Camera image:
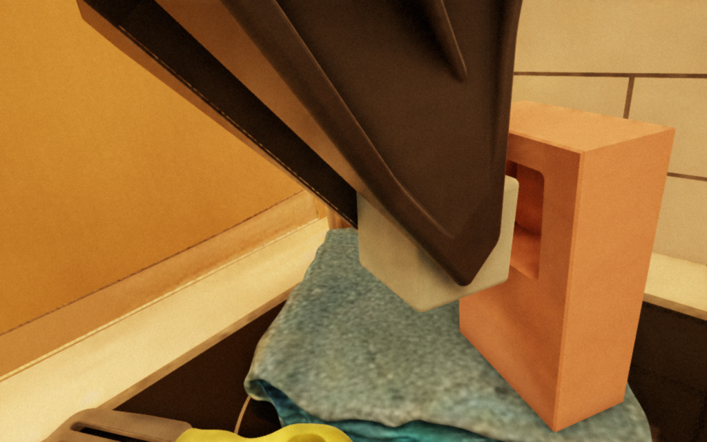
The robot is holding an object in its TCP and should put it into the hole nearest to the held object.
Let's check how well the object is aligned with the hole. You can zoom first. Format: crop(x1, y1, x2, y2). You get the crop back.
crop(270, 100, 580, 410)
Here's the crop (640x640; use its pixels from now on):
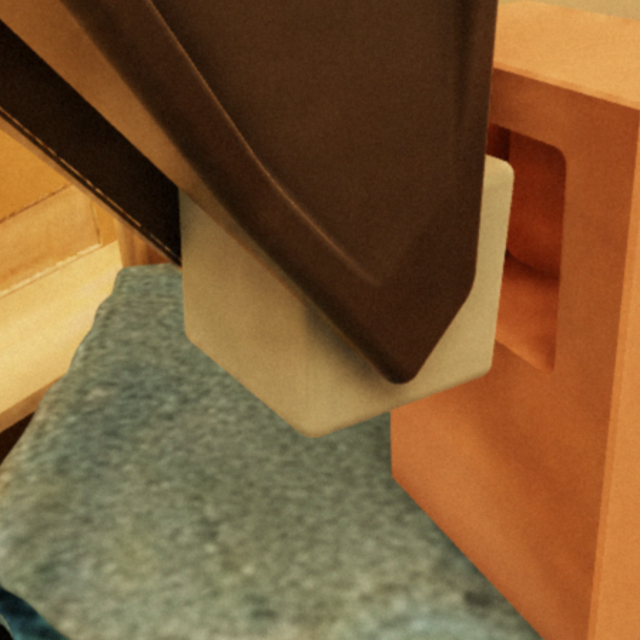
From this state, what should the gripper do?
Swing the object's rear end 10 deg away from the camera, pivoting on its leading end. Then slide it straight in.
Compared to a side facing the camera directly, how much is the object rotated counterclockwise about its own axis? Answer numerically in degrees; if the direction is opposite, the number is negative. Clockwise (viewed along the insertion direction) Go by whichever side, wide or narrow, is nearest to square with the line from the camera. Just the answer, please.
-29
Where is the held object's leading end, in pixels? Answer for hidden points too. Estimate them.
[423, 235]
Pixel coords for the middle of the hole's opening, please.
[476, 226]
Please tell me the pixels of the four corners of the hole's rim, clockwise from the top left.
[407, 91], [568, 151], [553, 379], [410, 279]
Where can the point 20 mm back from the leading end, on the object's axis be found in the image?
[269, 274]
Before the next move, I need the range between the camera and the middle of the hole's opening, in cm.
10.6 cm
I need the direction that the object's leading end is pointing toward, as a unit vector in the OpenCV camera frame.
[0.88, -0.20, 0.42]
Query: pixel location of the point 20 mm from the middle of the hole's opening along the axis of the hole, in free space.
[315, 272]
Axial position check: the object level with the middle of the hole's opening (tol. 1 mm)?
No
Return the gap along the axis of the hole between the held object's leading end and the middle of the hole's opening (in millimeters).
6.8 mm
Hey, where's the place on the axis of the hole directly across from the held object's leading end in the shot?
[423, 241]
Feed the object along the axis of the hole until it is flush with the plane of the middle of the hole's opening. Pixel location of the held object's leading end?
[476, 220]
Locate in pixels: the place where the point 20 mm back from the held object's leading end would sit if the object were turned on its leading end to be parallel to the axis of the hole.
[255, 282]
